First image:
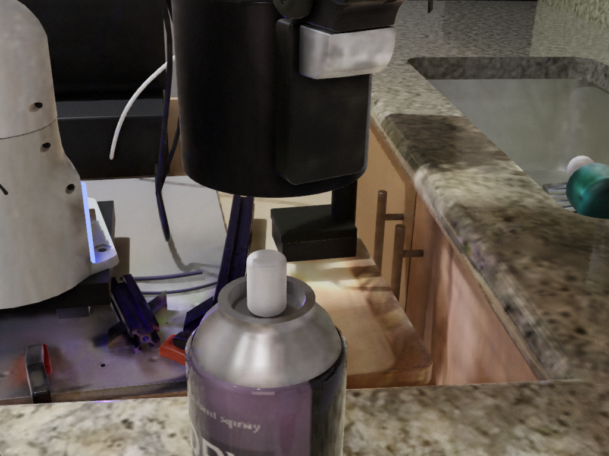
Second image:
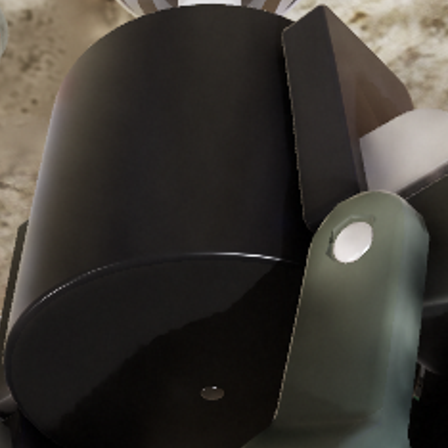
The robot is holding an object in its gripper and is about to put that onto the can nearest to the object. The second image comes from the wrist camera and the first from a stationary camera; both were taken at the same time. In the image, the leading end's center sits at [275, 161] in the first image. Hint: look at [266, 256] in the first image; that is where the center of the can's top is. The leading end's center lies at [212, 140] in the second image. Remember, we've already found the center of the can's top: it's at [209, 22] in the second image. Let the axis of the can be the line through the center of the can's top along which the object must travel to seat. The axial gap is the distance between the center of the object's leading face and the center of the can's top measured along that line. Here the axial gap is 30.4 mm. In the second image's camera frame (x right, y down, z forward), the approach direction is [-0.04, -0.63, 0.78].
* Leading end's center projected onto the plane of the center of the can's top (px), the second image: [210, 33]
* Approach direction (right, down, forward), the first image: [-0.02, 0.90, 0.43]
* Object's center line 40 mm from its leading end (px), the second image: [212, 345]
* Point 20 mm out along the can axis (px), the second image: [210, 88]
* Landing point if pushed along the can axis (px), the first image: [275, 257]

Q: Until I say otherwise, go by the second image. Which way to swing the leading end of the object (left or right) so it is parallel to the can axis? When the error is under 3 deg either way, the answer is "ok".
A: ok
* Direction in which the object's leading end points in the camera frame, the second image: [-0.03, -0.63, 0.78]

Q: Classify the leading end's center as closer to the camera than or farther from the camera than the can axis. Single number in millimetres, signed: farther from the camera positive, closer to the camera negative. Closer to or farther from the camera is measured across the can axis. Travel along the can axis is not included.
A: 2.6

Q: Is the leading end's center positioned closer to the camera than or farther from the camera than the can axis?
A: Farther
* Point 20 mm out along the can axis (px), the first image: [266, 195]
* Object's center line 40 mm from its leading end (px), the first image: [274, 14]
